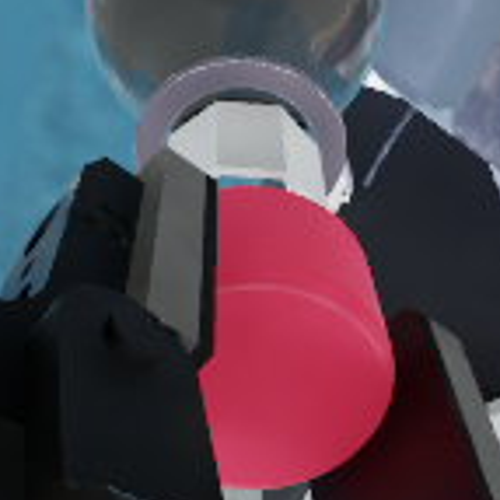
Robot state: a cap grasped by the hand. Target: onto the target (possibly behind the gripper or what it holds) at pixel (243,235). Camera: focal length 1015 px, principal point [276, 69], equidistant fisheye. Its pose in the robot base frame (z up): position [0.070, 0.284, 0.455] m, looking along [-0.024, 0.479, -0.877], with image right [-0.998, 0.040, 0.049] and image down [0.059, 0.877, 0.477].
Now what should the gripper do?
Swing the cap's tail end 10° away from the viewer, pivoting on its leading end. Shift the cap 6 mm away from the viewer. Then guide it straight on.

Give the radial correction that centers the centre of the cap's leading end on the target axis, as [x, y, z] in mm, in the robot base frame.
[0.6, 6.0, 0.0]

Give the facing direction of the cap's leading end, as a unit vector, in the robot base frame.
[0.02, 0.17, -0.99]

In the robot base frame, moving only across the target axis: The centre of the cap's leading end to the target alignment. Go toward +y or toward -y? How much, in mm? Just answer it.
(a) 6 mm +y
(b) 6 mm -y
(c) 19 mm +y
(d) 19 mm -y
a

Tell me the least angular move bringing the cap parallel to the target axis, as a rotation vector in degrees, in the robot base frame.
[-10, 1, 0]

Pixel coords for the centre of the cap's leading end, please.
[249, 295]

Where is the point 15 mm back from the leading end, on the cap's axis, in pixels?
[254, 365]

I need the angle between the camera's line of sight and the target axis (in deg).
38

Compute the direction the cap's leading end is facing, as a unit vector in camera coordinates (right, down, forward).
[-0.06, -0.32, 0.95]

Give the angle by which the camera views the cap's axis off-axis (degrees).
31

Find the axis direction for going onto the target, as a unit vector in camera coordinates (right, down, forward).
[-0.05, -0.48, 0.88]

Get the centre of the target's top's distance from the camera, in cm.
14.5 cm

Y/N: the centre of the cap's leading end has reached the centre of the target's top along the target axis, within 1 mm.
No

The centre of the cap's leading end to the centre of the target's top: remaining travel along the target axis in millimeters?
20 mm

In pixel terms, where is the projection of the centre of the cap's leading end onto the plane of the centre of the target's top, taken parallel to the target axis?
[245, 201]

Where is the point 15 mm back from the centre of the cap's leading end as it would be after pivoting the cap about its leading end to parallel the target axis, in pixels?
[252, 383]
